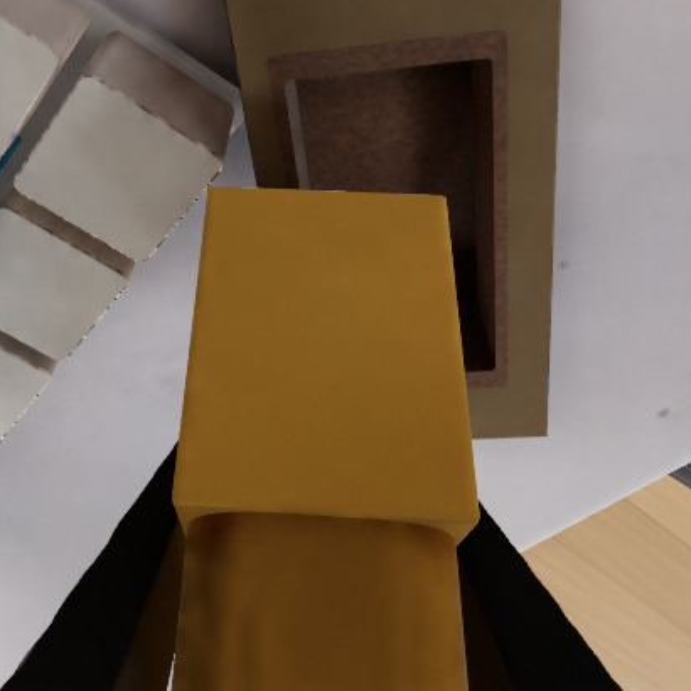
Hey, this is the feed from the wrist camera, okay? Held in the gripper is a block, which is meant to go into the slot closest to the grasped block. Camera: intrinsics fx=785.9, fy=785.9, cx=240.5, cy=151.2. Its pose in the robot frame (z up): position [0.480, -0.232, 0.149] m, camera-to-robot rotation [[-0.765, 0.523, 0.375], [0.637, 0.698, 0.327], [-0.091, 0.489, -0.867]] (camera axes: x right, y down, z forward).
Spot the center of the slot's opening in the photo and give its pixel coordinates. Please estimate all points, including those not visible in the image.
(399, 239)
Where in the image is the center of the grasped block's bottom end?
(314, 302)
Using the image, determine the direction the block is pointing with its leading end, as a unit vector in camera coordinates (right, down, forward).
[0.07, -0.79, 0.60]
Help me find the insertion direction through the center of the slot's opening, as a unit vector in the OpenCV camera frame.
[0.09, -0.49, 0.87]
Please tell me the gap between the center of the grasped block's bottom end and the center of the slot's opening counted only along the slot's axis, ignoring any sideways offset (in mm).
17 mm
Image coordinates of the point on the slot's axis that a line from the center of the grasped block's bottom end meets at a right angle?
(408, 304)
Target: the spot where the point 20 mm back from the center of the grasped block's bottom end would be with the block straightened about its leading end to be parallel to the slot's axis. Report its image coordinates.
(312, 401)
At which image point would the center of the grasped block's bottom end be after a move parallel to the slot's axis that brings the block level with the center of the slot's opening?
(315, 238)
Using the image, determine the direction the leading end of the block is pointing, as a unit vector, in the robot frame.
[-0.24, -0.31, -0.92]
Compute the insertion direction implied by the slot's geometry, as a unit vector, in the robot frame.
[0.00, 0.00, -1.00]
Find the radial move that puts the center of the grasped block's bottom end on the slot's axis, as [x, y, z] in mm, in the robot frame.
[-11.5, 8.6, 0.0]
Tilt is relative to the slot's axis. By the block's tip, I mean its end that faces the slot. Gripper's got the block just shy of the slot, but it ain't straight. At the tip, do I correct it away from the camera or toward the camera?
Away
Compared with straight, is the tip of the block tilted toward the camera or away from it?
The tip is tilted 23.2° toward the camera.
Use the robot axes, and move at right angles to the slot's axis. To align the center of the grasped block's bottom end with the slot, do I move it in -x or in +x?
-x
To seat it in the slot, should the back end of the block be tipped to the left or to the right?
right
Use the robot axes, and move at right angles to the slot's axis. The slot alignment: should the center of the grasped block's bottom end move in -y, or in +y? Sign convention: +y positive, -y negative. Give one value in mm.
9
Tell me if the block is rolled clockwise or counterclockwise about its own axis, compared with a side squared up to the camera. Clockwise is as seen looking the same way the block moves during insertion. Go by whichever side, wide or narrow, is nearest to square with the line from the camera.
Clockwise
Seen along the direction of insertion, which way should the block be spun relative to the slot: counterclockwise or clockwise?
It should be spun counterclockwise.
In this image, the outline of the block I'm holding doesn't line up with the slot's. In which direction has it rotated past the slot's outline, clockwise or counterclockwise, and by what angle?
Clockwise, 9.6°.
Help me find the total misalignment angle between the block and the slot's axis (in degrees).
23.2°
